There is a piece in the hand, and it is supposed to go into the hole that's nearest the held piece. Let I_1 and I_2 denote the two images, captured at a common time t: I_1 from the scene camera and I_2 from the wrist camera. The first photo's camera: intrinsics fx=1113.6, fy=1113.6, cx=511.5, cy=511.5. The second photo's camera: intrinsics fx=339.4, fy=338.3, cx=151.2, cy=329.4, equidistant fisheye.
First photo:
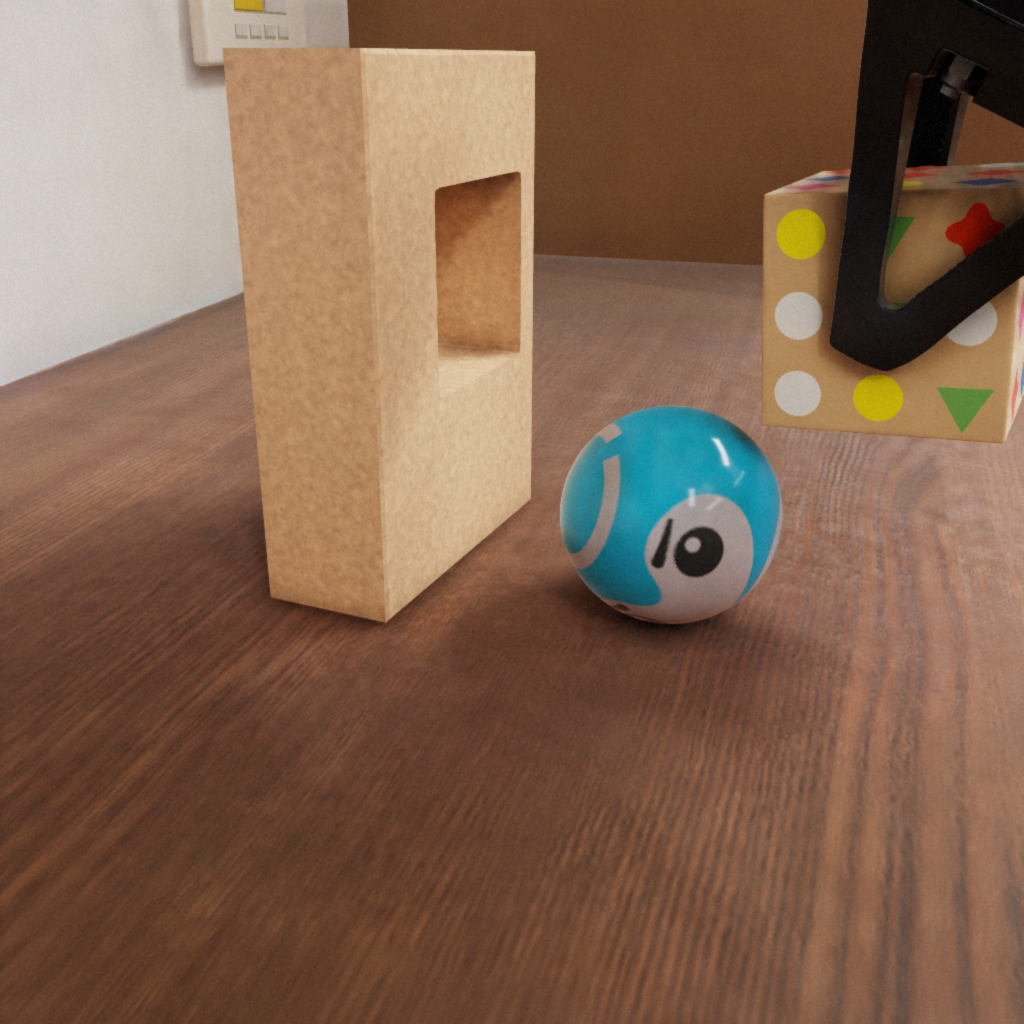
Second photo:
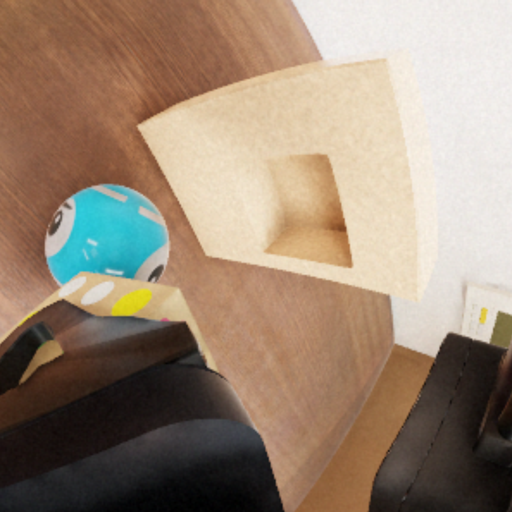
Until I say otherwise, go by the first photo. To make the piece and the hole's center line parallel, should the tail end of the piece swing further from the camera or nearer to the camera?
Further
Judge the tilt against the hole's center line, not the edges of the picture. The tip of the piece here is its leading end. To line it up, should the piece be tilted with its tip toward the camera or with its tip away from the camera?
Tilt it 5° with its tip toward the camera.
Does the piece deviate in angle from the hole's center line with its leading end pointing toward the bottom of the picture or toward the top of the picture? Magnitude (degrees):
4° down
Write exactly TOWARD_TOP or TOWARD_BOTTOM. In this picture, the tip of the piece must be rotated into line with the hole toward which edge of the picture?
TOWARD_TOP
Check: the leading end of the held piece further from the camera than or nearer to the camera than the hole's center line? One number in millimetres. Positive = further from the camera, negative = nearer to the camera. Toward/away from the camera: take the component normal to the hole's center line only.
-4.1
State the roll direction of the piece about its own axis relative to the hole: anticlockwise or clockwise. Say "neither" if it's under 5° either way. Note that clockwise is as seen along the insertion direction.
neither
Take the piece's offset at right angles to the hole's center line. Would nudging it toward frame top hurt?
Yes
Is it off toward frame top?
Yes
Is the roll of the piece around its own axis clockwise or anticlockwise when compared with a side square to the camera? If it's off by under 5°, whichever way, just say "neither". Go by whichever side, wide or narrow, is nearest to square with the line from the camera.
Anticlockwise
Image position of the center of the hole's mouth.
[481, 280]
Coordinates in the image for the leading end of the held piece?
[790, 293]
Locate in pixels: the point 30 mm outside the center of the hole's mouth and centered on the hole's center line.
[578, 288]
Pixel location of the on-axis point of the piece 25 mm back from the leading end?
[891, 294]
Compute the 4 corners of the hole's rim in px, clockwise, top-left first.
[434, 188], [521, 170], [520, 354], [438, 399]
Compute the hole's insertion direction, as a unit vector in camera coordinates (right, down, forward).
[-0.91, -0.16, 0.38]
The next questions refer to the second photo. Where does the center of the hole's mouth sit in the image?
[290, 211]
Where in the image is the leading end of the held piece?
[159, 341]
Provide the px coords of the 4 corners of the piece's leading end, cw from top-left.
[82, 269], [182, 284], [243, 419], [146, 370]
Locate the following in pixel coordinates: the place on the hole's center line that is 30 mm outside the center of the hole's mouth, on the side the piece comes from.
[255, 246]
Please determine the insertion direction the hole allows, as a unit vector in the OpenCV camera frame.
[0.70, -0.67, 0.24]
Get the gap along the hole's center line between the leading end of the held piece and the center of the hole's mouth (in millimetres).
89.3
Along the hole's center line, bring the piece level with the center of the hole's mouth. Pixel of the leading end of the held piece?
[295, 205]
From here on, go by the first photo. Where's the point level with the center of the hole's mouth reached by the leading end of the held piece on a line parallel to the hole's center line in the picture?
[476, 267]
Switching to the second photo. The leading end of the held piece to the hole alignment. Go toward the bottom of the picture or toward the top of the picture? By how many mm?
0.2 mm down
